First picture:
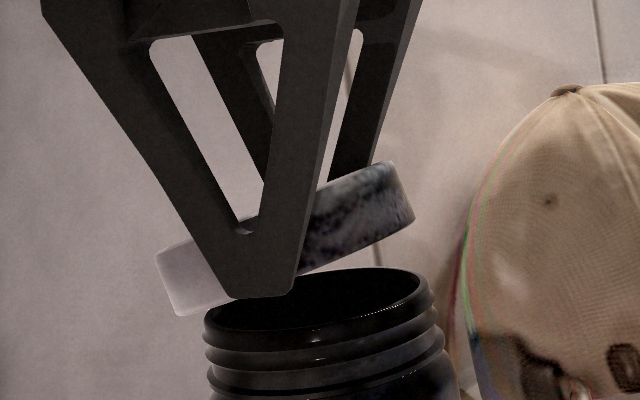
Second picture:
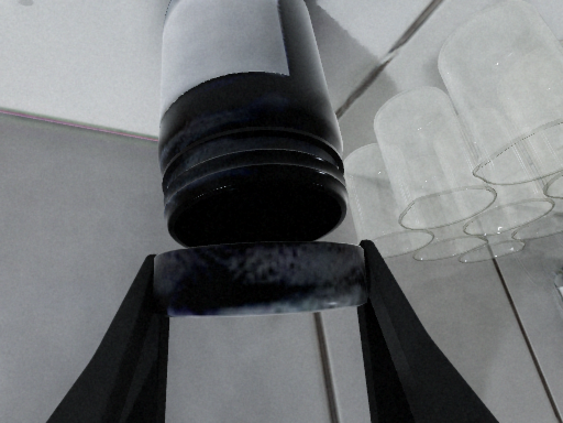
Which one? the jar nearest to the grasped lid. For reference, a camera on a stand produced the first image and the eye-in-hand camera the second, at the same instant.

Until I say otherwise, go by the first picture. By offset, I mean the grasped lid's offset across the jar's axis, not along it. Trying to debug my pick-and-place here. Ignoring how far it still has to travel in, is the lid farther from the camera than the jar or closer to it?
Farther

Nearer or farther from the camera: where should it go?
nearer

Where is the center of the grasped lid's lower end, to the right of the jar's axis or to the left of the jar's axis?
Left

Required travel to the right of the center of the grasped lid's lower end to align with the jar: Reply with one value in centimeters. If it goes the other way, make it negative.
0.33

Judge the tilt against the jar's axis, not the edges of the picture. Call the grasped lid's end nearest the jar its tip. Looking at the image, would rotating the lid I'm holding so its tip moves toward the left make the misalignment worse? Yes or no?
No

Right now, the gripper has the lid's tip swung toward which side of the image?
Right

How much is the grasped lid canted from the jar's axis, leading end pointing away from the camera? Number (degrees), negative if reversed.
-8

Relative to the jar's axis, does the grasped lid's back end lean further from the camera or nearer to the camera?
Further
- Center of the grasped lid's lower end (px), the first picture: x=296, y=266
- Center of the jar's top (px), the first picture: x=315, y=296
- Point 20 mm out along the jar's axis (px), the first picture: x=301, y=219
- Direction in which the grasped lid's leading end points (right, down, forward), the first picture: [0.37, 0.93, 0.02]
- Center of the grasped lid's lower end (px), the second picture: x=260, y=254
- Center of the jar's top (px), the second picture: x=259, y=227
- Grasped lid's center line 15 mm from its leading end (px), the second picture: x=262, y=302
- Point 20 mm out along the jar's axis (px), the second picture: x=266, y=288
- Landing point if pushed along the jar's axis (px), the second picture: x=258, y=232
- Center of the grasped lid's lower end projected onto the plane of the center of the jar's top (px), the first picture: x=302, y=297

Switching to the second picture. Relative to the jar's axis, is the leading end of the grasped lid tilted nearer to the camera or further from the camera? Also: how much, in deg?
Nearer, 14°

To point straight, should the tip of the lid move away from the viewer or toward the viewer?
away
